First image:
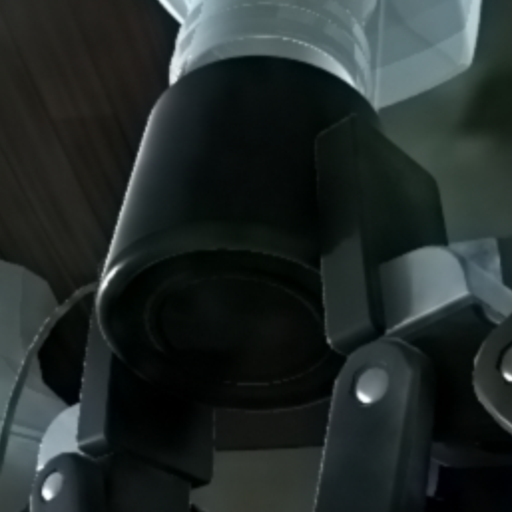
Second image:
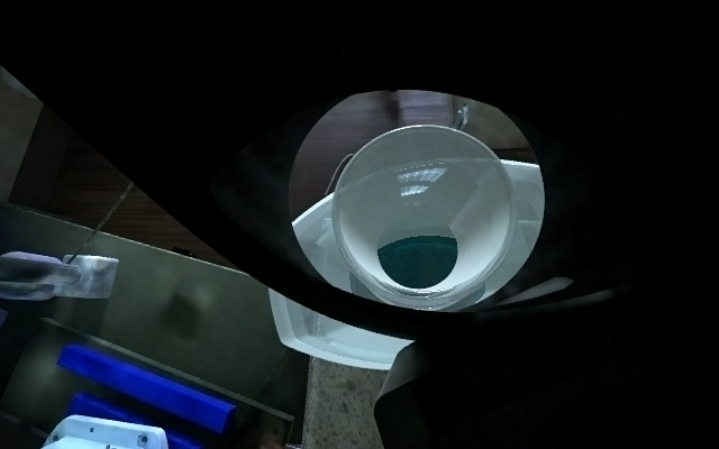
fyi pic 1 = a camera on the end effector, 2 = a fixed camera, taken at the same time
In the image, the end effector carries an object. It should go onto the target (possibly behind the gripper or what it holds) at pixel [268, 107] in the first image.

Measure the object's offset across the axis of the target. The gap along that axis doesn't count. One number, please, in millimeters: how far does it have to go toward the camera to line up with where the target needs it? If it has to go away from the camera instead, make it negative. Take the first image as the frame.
+1.6 mm
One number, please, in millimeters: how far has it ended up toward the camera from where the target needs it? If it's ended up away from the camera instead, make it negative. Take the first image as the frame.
-1.6 mm
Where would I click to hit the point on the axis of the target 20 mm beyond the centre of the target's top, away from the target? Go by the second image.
(422, 153)
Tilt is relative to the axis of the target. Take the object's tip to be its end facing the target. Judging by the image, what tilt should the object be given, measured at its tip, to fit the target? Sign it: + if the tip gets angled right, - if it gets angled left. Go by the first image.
-2°
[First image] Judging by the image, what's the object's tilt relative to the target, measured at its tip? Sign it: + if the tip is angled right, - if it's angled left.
2°
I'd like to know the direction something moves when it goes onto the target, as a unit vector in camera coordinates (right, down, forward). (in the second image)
[0.17, 0.25, 0.95]
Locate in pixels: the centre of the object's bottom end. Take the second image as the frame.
(410, 186)
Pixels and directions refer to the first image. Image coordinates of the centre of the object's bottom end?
(266, 151)
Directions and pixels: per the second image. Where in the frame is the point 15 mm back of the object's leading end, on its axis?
(418, 133)
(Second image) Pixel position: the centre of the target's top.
(419, 204)
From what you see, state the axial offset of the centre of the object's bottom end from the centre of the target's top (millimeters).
9.3
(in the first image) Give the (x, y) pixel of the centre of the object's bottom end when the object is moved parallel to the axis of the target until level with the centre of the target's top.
(270, 114)
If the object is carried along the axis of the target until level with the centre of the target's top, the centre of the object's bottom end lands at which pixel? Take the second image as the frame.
(410, 204)
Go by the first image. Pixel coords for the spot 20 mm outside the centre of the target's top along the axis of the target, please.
(260, 190)
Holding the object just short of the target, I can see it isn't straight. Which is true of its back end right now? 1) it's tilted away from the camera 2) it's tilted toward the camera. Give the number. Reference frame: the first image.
2
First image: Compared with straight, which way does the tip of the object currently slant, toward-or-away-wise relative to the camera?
Away from the camera
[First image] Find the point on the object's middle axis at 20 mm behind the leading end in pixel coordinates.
(254, 233)
